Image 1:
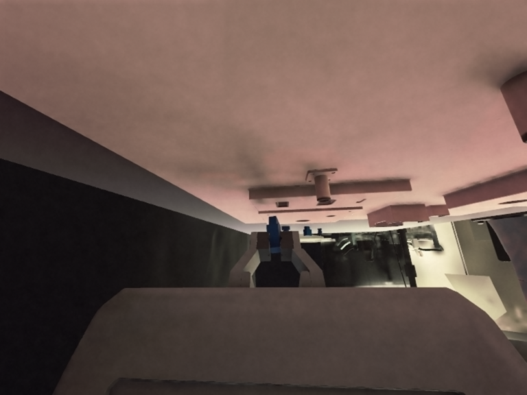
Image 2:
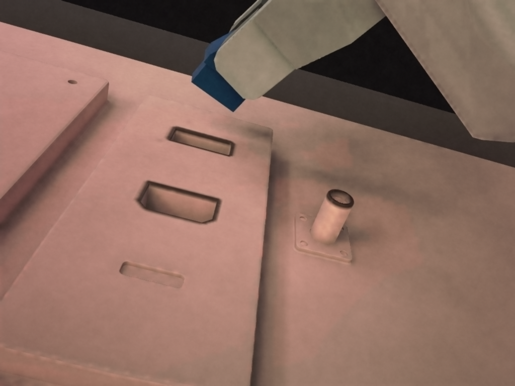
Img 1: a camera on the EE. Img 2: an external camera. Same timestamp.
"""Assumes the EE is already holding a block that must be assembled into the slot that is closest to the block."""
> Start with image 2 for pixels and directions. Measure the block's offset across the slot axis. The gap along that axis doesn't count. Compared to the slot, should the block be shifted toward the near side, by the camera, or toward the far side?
Toward the near side, 7.3 mm.
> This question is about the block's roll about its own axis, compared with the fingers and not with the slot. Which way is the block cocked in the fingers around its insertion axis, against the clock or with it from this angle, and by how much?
Against the clock, 12°
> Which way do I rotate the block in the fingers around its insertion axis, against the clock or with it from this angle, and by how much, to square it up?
With the clock, 12°
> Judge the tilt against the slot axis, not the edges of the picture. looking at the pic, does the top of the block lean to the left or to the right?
right
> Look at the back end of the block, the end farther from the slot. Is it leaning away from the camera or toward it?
Toward it
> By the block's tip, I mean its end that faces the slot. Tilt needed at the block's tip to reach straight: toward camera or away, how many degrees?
Toward, 3°
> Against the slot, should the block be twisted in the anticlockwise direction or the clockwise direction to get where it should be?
clockwise
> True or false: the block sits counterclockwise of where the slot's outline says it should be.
True.
